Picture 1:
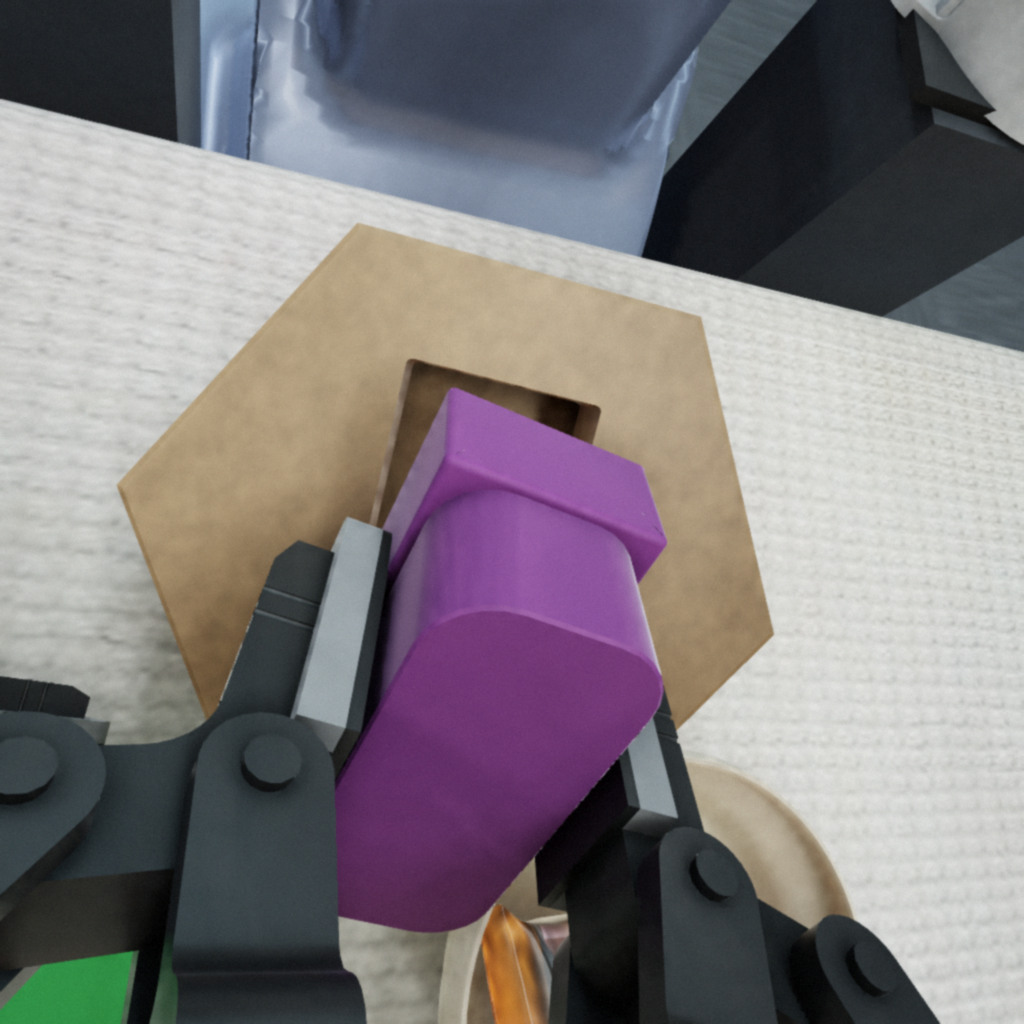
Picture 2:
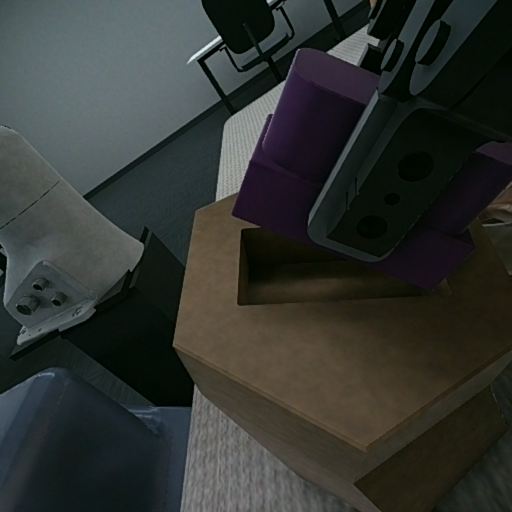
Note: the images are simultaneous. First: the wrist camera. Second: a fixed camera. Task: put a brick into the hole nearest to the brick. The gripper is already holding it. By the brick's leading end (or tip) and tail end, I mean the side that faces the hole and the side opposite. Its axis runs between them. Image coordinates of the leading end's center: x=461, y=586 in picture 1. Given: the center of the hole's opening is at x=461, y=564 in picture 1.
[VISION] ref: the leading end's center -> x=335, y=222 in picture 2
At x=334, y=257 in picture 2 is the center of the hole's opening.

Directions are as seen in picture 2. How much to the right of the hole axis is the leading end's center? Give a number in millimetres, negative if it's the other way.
-0.5
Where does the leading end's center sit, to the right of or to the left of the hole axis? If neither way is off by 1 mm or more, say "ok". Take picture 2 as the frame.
ok
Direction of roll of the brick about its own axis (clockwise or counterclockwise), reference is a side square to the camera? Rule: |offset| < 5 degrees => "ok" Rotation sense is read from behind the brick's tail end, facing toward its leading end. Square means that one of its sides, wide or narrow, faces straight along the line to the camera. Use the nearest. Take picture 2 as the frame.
counterclockwise
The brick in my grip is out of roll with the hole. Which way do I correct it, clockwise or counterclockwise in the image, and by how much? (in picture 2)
Counterclockwise, by 10°.
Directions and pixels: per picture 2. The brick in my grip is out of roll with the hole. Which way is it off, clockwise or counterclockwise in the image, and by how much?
Clockwise, by 10°.
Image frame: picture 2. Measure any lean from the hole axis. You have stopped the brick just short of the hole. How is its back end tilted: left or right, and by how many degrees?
Right, 23°
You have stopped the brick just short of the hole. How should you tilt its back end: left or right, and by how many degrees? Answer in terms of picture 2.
Left, 23°
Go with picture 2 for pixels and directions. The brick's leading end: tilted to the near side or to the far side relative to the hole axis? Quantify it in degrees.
near side, 9 degrees
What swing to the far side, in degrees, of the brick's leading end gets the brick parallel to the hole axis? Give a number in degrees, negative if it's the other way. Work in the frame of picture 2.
9
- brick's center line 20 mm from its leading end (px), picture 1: x=459, y=679
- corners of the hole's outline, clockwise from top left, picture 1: x=407, y=357, x=602, y=407, x=510, y=752, x=325, y=715
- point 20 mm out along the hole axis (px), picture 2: x=337, y=216
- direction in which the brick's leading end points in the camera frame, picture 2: [-0.31, 0.67, 0.67]
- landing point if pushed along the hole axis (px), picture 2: x=333, y=258
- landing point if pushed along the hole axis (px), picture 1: x=460, y=560
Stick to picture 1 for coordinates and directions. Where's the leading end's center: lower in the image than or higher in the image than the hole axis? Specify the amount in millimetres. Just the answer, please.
higher, 0.7 mm
